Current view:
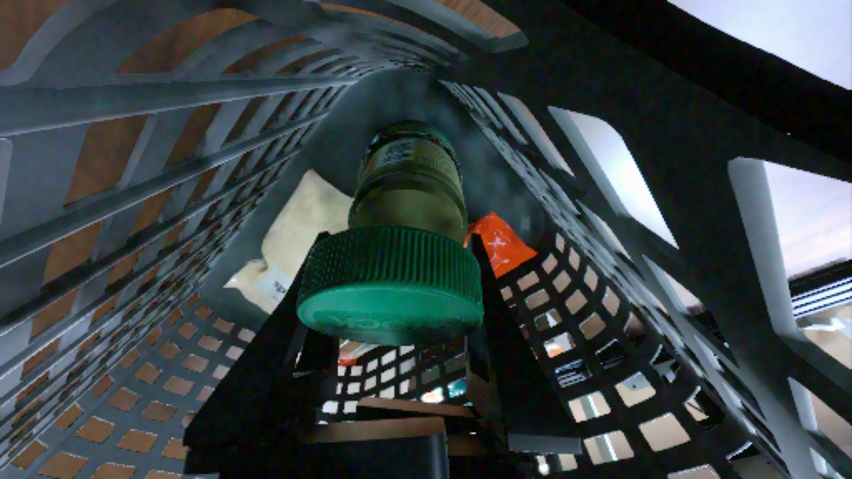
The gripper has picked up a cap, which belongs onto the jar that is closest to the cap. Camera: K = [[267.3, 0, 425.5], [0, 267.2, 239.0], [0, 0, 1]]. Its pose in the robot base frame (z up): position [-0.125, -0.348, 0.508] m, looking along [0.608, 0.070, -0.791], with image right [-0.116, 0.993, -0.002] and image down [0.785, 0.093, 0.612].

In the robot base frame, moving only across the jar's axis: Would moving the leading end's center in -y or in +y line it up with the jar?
+y
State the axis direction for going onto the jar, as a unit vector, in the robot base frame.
[0.00, 0.00, -1.00]
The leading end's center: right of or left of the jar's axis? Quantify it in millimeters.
left, 4 mm
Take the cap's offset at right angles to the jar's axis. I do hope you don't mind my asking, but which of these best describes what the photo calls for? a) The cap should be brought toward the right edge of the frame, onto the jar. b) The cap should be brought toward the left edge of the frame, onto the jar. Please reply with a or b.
a
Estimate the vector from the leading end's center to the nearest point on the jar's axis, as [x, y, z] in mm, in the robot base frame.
[7.4, 3.5, 0.0]
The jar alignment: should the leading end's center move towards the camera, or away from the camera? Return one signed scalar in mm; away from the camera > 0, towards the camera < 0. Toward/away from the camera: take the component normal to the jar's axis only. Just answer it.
7
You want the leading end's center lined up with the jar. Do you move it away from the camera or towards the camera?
away
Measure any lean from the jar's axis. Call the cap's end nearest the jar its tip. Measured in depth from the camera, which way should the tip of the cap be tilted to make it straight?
Away from the camera
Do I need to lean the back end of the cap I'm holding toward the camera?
Yes.
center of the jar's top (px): (407, 241)
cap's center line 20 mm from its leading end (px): (391, 324)
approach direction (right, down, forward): [0.00, -0.61, 0.79]
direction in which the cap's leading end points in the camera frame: [0.01, -0.82, 0.57]
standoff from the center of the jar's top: 32 mm
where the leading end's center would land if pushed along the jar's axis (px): (401, 229)
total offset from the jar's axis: 8 mm
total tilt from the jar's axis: 17°
